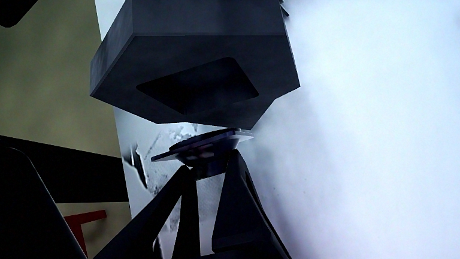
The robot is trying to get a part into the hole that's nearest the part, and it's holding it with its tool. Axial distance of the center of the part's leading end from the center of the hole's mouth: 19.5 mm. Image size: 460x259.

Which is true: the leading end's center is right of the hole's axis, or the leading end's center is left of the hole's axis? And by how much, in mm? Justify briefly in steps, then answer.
Leading end at (204, 137), hole at (203, 91)
Gap along the axis ≈ 19.5 mm
Pushed straight in, it lands at (201, 109)
Its miss has a component of 3.4 px left
Scale that way ≈ 1.64 px/mm
Offset = 3.4 / 1.64 = 2.1 mm
Final answer: 2.1 mm left
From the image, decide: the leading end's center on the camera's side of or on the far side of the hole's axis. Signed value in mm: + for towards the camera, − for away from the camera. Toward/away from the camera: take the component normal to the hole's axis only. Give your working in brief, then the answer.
Leading end at (204, 137), hole at (203, 91)
Gap along the axis ≈ 19.5 mm
Pushed straight in, it lands at (201, 109)
Its miss has a component of 17.2 px away from the camera
Scale that way ≈ 0.64 px/mm
Offset = 17.2 / 0.64 = 26.9 mm
Final answer: -26.9
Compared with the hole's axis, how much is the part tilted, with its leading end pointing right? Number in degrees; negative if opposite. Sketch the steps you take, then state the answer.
Leading end at (204, 137)
20 mm back along its center line: (213, 168)
If it were straight, that would be at (208, 168)
The difference has a component of 5.1 px right
At about 1.61 px/mm, that's 5.1 / 1.61 = 3.2 mm
Its tail end leans asin(3.2 / 20) = 9° that way, so its leading end points left
Final answer: -9
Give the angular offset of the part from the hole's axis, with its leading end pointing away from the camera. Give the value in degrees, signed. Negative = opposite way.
-7
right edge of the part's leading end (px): (239, 128)
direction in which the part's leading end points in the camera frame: [-0.28, -0.95, 0.14]
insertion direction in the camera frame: [-0.13, -0.95, 0.28]
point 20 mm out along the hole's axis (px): (207, 125)
